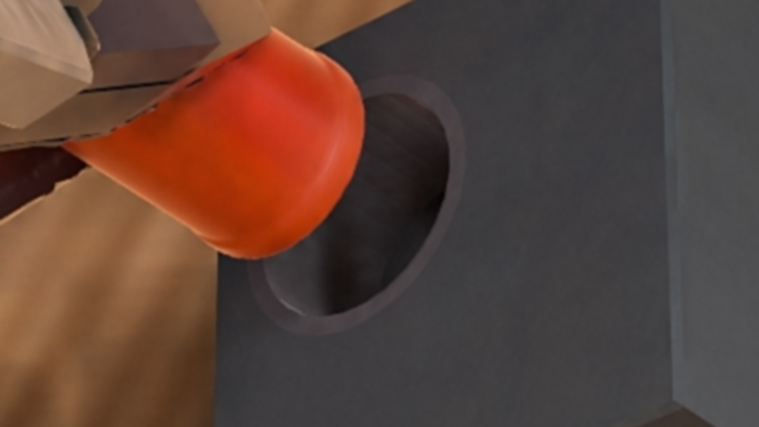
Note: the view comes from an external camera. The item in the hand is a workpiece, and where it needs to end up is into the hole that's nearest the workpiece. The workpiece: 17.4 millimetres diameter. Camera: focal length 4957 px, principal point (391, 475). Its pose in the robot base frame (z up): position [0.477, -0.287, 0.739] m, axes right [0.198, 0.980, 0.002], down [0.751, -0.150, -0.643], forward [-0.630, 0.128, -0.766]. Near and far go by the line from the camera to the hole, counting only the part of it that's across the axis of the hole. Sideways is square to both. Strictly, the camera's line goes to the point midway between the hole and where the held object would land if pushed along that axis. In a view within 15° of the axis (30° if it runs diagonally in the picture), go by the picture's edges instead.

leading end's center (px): (281, 159)
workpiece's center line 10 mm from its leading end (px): (198, 106)
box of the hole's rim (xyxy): [262, 93, 449, 316]
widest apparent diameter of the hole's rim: 244 px
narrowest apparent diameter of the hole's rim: 155 px
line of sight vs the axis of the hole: 51°
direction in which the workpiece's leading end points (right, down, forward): [0.63, 0.37, 0.68]
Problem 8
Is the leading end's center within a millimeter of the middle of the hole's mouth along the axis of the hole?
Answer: no
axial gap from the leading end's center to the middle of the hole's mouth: 8.6 mm
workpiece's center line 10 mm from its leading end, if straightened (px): (197, 104)
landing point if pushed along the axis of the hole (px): (351, 205)
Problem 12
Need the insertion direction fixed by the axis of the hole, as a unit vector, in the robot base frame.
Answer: [0.00, 0.66, -0.76]
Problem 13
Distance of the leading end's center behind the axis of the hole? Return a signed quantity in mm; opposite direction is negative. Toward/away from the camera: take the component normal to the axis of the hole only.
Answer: 0.2
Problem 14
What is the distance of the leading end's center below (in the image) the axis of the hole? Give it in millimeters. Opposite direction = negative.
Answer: 0.2
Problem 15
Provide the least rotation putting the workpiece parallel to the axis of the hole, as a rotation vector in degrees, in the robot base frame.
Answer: [0, -1, -1]
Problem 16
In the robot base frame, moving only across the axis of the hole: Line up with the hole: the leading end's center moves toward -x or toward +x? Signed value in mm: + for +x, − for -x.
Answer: 0.1
